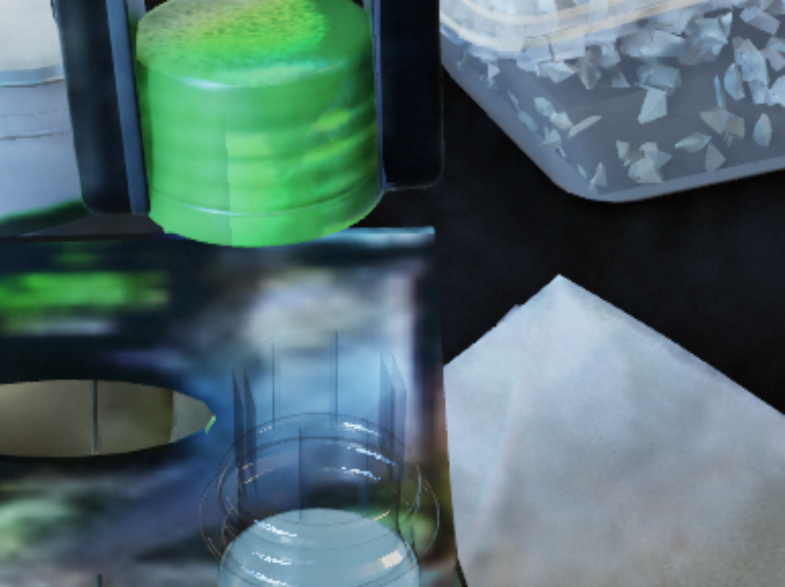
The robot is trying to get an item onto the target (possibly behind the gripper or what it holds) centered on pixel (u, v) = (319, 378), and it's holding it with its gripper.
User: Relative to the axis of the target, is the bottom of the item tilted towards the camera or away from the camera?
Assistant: Towards
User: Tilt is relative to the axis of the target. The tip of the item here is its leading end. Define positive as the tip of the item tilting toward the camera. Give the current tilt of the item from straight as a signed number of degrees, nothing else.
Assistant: 4
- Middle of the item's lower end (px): [261, 188]
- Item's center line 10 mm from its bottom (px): [256, 99]
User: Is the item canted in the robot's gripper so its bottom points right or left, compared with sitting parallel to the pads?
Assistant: Left
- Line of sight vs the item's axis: 63 degrees
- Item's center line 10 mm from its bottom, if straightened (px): [259, 102]
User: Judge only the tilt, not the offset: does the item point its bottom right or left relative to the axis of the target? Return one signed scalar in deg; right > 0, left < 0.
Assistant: 2
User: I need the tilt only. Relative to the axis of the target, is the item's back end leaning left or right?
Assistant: Left
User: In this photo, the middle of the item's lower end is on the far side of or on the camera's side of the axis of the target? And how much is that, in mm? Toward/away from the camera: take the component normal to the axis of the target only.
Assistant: 10.1 mm to the camera's side
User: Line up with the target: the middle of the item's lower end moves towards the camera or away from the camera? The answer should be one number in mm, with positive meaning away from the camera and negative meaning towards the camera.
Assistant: 10.1
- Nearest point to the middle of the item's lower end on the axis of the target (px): [319, 139]
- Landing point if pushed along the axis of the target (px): [265, 432]
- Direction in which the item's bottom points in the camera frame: [0.02, 0.83, 0.56]
